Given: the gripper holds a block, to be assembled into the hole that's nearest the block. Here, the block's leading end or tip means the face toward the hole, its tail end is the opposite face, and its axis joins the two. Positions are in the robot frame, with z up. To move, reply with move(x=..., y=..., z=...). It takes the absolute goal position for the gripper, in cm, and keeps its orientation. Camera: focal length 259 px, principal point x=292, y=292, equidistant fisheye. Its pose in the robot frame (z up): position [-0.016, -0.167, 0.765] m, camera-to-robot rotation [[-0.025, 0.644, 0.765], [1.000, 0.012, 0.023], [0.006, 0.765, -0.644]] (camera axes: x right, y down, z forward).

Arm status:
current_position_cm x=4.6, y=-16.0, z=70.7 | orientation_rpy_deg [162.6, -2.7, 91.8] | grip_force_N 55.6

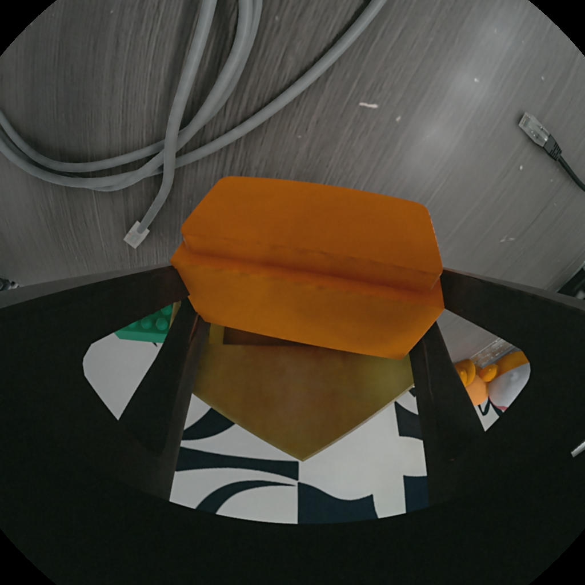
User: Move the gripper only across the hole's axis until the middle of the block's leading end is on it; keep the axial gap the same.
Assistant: move(x=4.5, y=-16.2, z=70.3)
